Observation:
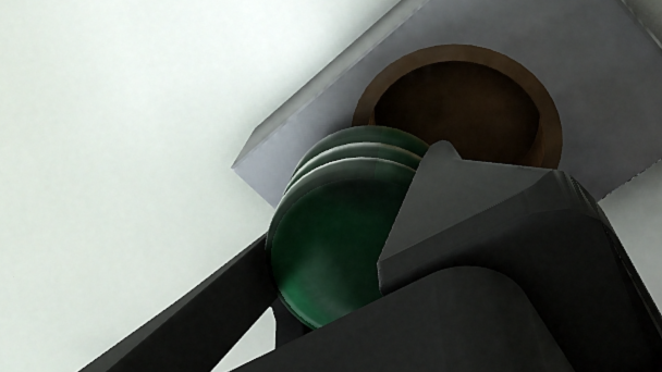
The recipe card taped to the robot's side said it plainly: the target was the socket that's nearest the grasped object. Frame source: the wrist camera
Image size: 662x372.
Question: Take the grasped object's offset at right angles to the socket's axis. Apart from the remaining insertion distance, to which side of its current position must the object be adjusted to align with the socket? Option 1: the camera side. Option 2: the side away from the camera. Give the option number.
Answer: 1
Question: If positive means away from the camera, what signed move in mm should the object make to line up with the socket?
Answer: -12.3 mm
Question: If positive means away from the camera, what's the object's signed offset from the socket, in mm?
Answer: +12.3 mm
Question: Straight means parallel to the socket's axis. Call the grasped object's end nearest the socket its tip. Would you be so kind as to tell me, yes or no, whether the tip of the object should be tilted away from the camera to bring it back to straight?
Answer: No
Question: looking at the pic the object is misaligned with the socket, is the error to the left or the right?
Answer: to the left
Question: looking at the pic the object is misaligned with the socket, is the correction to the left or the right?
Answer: to the right
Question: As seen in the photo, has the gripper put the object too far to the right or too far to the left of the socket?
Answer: It has put it too far to the left.
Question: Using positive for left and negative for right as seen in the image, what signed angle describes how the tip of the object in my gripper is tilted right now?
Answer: 2°
